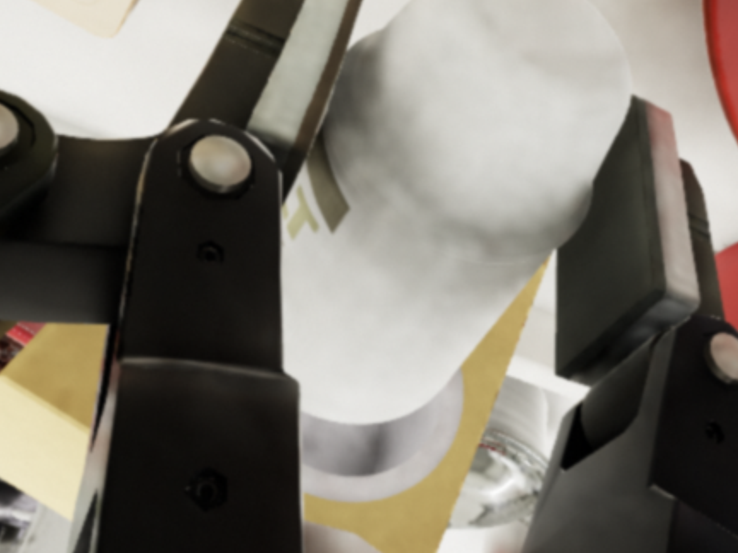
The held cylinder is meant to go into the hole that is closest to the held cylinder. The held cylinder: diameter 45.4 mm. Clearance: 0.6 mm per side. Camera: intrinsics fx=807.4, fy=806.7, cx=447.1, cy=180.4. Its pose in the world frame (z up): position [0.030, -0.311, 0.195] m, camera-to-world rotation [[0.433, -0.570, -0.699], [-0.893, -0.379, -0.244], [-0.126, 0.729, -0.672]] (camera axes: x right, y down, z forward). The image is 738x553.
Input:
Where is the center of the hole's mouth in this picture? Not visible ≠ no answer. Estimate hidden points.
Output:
(346, 367)
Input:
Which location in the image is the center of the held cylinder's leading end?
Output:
(346, 301)
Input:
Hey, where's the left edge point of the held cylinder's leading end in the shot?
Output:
(220, 271)
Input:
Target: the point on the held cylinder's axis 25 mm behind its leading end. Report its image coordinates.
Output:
(400, 225)
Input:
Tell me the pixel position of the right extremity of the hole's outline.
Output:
(444, 387)
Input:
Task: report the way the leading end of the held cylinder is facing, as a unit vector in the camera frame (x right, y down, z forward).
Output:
[-0.43, 0.58, 0.70]
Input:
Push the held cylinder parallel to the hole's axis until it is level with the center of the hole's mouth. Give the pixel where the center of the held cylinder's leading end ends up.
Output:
(291, 375)
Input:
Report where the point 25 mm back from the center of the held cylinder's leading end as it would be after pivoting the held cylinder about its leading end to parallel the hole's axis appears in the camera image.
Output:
(401, 227)
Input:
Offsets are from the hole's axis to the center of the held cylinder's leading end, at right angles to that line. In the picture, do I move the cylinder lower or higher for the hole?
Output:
Move it higher in the picture.
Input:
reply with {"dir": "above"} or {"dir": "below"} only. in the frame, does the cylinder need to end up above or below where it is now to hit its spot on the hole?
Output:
{"dir": "above"}
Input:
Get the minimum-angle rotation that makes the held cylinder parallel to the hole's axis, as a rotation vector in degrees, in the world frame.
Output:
[0, 0, 0]
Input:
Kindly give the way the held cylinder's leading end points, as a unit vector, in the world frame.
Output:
[-1.00, -0.01, 0.01]
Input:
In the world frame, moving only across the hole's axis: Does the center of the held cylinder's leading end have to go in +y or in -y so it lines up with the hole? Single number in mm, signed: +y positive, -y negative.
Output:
-11.0
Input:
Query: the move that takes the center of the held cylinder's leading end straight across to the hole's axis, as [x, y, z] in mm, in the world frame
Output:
[0.0, -11.0, -6.0]
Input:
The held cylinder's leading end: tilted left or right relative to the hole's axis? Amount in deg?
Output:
0°
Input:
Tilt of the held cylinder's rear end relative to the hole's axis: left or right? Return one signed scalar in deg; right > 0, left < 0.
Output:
0
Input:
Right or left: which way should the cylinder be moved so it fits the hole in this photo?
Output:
right
